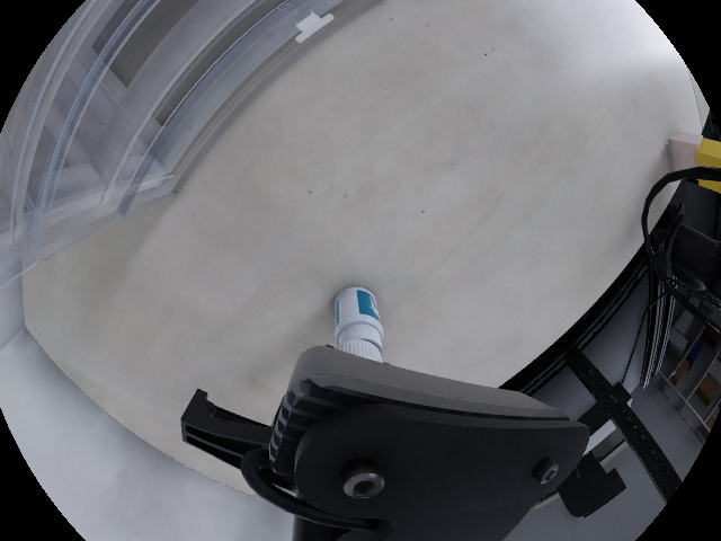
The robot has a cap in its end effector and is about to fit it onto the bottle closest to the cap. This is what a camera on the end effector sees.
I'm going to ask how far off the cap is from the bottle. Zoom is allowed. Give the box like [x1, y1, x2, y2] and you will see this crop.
[310, 300, 430, 420]
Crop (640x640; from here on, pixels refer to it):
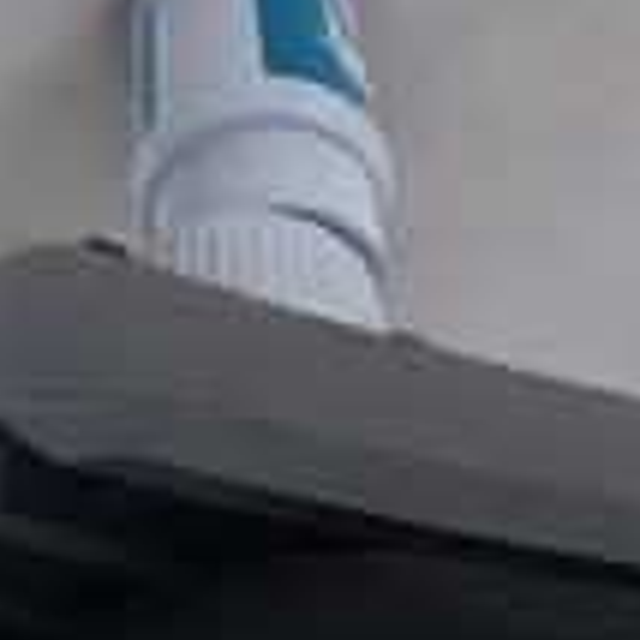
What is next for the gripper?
Tilt the cap's tail end 3 degrees further from the camera, pivoting on its leading end. Move the cap 4.3 mm to the right and 2.0 mm nearer to the camera. Then push it straight on.
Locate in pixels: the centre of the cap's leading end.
(243, 314)
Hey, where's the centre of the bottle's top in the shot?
(273, 293)
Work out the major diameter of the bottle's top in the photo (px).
234
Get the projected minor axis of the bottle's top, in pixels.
167
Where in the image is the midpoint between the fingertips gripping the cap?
(236, 342)
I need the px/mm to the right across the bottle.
7.6
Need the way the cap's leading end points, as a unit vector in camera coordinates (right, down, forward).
[-0.07, -0.37, 0.93]
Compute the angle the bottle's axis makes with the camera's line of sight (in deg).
43
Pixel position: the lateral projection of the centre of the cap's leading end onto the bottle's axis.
(274, 300)
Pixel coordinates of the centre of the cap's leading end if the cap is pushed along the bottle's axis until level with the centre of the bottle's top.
(242, 307)
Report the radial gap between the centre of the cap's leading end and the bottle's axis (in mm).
4.7
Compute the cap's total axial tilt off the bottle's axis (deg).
3
